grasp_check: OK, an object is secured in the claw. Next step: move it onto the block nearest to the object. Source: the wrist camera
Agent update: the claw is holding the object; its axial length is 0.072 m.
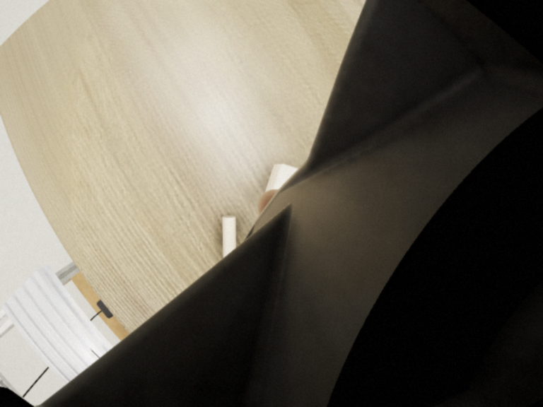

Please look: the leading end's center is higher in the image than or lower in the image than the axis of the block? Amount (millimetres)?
lower, 3.6 mm
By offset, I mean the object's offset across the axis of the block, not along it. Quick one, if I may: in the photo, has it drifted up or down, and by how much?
Down, 3.6 mm
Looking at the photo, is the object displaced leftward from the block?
Yes
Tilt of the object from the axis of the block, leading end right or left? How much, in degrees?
Hard to tell from this view: somewhere between 25 deg left and 5 deg right. A closer look or another angle would help.
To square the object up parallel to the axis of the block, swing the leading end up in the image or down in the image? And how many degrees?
Unclear from this view: somewhere between 17 deg up and 13 deg down. I'd look again from closer, or from another side.
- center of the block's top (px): [297, 194]
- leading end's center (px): [274, 206]
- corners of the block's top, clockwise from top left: [281, 162], [328, 178], [313, 224], [266, 210]
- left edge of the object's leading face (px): [257, 206]
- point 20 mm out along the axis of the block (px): [307, 197]
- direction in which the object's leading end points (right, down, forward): [-0.14, -0.14, 0.98]
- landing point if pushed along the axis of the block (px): [268, 200]
